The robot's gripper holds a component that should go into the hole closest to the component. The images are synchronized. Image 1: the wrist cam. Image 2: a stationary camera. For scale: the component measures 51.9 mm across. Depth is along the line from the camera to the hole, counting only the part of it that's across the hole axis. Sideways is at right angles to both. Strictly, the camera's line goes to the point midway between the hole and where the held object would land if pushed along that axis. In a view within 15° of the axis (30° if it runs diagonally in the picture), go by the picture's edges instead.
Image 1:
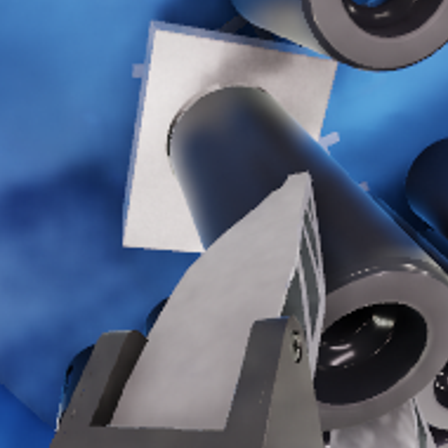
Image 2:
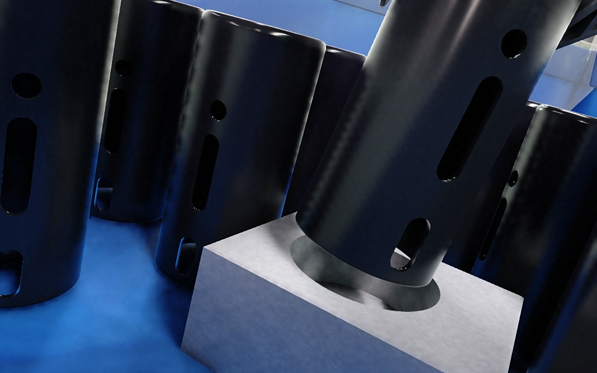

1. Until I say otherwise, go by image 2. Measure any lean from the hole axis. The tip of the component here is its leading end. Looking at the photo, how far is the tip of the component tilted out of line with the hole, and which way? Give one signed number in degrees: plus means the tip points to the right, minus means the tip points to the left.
-7.8°
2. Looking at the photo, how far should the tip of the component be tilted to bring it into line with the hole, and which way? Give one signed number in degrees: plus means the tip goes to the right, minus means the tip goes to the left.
7.8°
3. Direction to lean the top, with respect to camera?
Toward the camera.
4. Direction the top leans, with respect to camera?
Away from the camera.
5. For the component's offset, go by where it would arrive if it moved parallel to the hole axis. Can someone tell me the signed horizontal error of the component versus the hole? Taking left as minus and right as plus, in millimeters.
-3.2 mm
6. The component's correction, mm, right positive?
3.2 mm
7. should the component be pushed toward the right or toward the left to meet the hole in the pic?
toward the right
